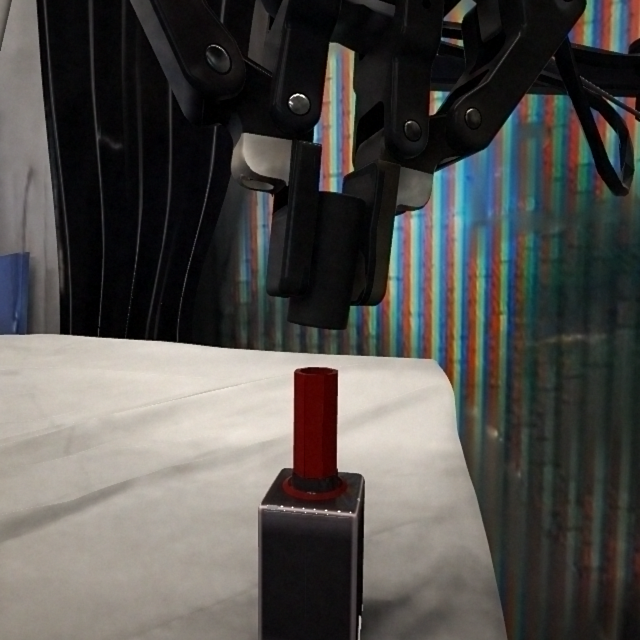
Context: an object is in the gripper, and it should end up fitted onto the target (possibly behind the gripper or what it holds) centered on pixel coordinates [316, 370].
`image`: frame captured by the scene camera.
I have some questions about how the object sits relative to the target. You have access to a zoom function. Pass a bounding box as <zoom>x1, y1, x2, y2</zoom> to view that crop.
<zoom>190, 180, 440, 430</zoom>
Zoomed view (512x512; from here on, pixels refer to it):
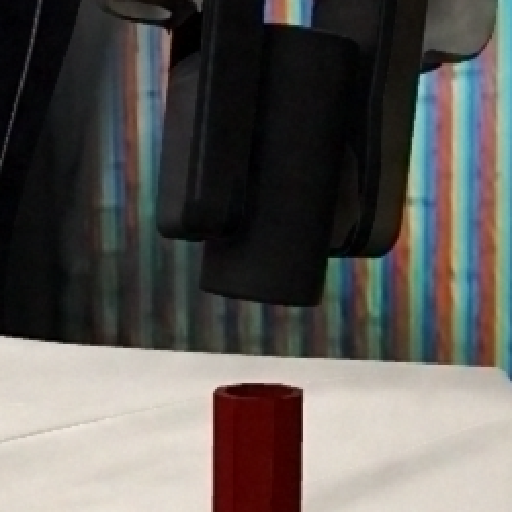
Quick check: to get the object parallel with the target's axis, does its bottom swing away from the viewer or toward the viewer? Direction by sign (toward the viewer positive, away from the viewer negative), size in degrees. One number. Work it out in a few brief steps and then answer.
If it were straight, the object would be seen about 85° from end-on
It's seen about 84° from end-on
Its top leans 85 - 84 = 1° toward the viewer, so its bottom points away from the viewer
Final answer: 1
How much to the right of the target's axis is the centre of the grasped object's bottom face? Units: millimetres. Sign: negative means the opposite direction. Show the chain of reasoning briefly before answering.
Bottom at (259, 296), target at (259, 390)
Gap along the axis ≈ 12.7 mm
Pushed straight on, it lands at (259, 390)
Its miss has a component of 0.2 px to the right
Scale that way ≈ 7.38 px/mm
Offset = 0.2 / 7.38 = 0.0 mm
Final answer: 0.0
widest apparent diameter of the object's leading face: 125 px
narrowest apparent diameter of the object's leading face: 12 px
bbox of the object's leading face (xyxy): [197, 286, 320, 308]
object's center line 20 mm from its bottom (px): (281, 148)
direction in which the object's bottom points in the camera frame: [-0.15, 0.99, 0.09]
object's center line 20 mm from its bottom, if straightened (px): (258, 147)
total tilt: 9°
